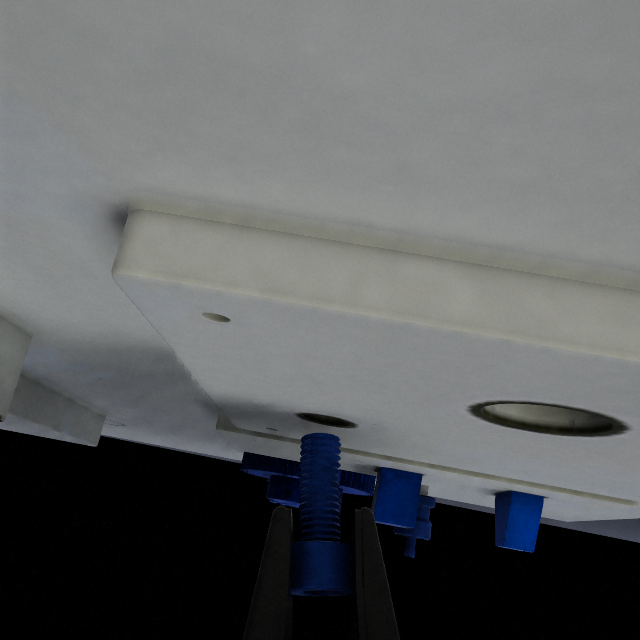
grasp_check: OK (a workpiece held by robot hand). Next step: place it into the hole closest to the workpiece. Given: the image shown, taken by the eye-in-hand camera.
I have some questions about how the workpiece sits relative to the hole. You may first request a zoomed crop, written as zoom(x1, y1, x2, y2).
zoom(170, 380, 430, 640)
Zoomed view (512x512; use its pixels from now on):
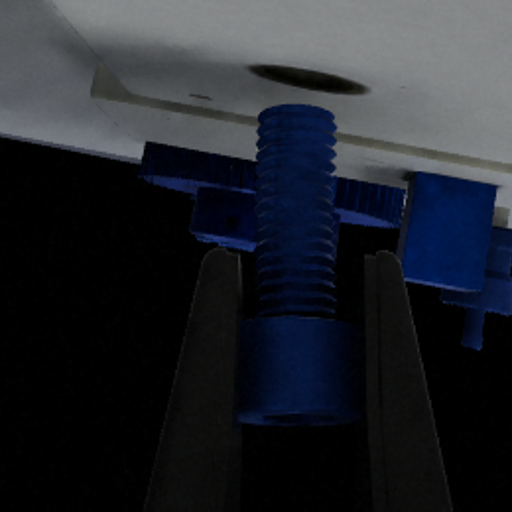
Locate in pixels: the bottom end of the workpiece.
(297, 116)
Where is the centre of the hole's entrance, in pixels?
(308, 79)
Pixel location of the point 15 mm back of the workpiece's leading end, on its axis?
(297, 270)
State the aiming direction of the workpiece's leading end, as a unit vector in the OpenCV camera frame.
[0.00, -0.88, 0.47]
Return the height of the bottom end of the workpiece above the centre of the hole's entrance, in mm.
4.1
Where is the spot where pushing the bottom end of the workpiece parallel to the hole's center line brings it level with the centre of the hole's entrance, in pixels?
(304, 75)
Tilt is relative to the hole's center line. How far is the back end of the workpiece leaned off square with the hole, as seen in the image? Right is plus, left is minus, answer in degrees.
10°
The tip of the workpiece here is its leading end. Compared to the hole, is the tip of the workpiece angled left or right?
Left.
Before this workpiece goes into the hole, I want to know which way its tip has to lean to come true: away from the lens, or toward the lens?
Toward the lens
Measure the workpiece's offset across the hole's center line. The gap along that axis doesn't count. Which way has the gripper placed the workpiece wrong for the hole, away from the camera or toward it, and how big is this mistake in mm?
Toward the camera, 2.4 mm.
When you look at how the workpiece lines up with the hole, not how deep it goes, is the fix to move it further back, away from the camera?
Yes
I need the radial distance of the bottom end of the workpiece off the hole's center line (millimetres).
2.4
